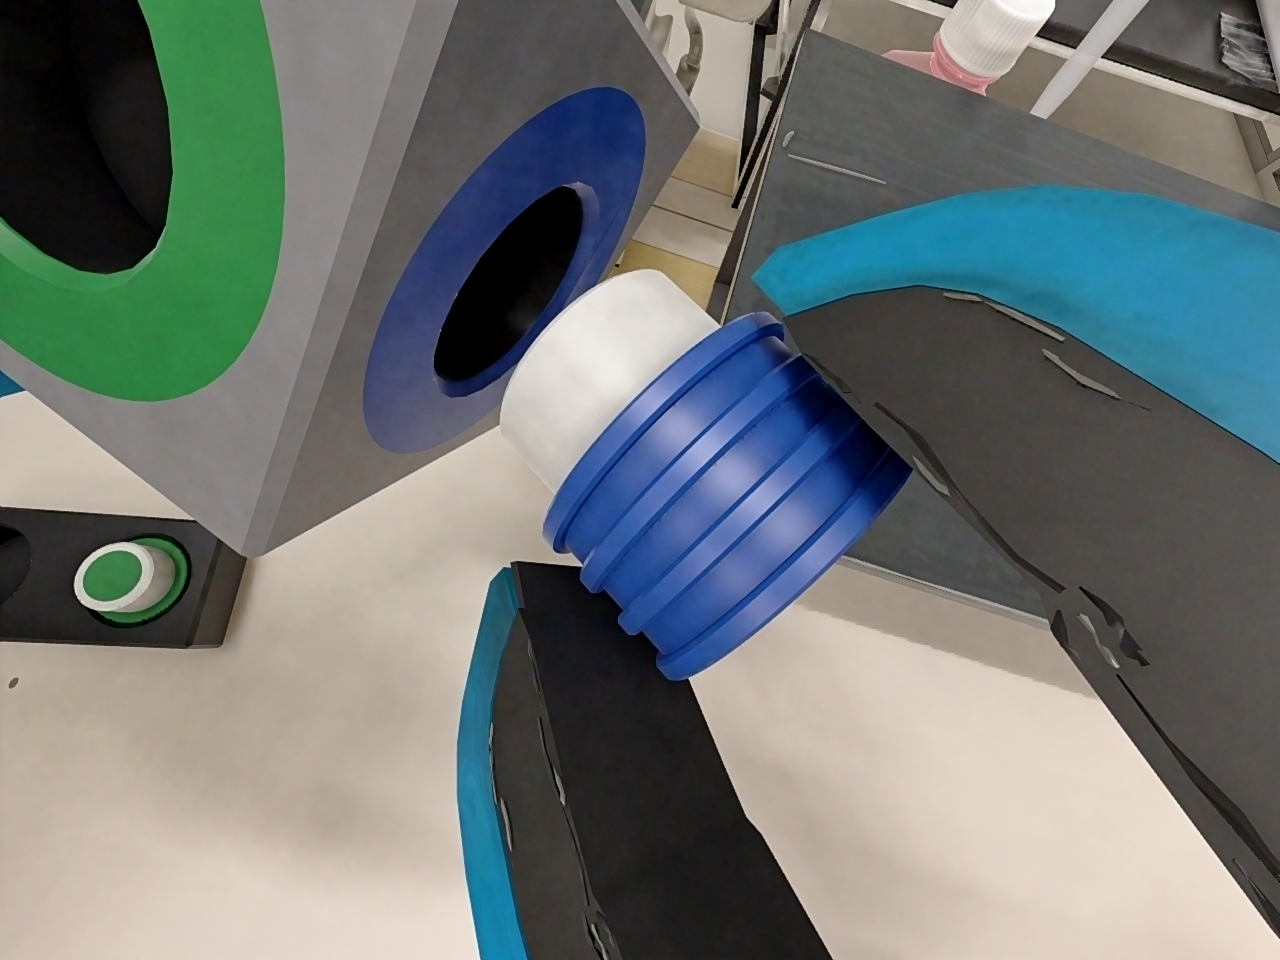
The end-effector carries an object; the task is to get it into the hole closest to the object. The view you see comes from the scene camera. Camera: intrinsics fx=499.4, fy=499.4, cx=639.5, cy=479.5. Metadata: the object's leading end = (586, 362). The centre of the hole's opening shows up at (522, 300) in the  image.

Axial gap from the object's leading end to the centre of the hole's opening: 13.6 mm
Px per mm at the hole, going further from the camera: 2.5
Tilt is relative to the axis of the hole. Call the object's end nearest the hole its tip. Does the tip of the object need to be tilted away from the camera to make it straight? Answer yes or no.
no
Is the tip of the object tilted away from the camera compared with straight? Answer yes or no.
yes
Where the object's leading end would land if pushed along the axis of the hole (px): (512, 302)
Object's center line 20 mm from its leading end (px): (684, 460)
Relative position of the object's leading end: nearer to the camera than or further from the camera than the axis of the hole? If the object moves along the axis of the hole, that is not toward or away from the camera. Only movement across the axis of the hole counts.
Nearer
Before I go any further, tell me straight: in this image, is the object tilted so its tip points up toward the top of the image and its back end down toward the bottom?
Yes
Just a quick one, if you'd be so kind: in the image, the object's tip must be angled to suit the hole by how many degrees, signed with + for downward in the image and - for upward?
+6°
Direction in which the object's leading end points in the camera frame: [-0.68, -0.71, 0.17]
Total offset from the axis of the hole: 3.0 mm
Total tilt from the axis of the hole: 14 degrees
